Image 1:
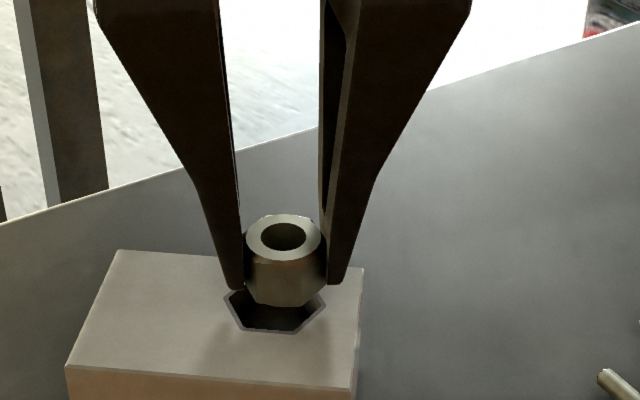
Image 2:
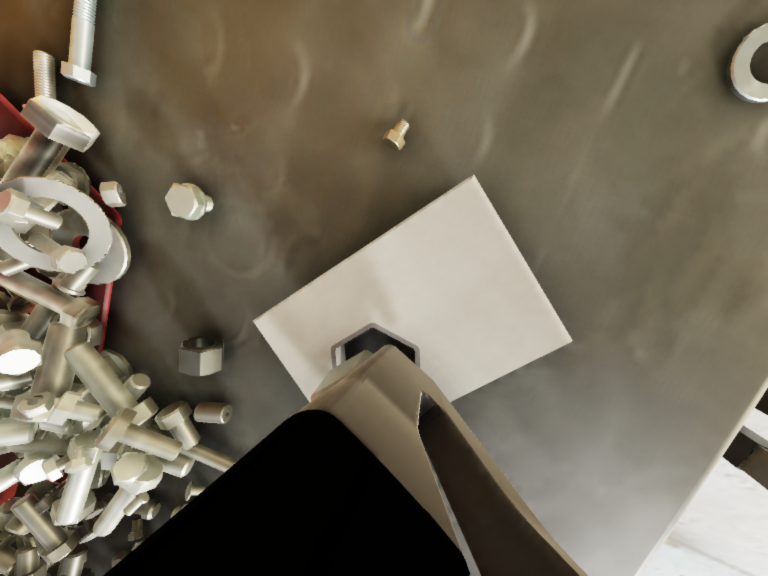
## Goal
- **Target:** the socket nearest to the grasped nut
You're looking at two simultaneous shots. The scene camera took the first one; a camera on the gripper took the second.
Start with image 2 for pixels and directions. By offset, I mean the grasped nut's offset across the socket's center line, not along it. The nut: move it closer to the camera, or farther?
Closer
